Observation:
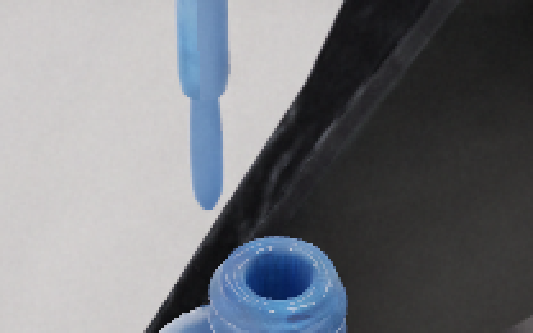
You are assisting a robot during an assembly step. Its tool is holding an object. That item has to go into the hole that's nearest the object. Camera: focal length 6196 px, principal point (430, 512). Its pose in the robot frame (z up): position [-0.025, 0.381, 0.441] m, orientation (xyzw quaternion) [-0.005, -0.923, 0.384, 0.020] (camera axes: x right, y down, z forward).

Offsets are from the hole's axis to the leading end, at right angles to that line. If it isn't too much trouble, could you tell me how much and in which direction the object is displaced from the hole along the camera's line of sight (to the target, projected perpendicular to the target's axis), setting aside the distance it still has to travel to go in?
7.2 mm away from the camera

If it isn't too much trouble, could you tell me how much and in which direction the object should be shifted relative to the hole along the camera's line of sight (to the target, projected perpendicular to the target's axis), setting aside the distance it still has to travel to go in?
7.2 mm toward the camera

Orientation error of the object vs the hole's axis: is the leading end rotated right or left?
Right

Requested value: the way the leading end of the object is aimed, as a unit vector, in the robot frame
[-0.03, 0.09, -1.00]

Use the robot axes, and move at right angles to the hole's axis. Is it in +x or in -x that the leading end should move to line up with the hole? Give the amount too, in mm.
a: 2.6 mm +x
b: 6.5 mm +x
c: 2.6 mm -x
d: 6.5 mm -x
d

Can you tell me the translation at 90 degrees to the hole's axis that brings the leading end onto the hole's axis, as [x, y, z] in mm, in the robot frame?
[-6.5, 7.3, 0.0]

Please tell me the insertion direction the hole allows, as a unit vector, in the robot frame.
[0.00, 0.00, -1.00]

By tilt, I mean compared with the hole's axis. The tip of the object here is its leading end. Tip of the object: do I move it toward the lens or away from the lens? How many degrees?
Away from the lens, 5°

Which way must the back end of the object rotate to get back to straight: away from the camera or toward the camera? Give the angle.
Toward the camera, 5°

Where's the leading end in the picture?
(208, 206)

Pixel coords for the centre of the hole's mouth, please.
(278, 274)

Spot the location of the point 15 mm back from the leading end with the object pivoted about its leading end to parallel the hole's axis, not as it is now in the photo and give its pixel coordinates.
(209, 83)

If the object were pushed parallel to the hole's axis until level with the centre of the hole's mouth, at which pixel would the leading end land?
(207, 221)
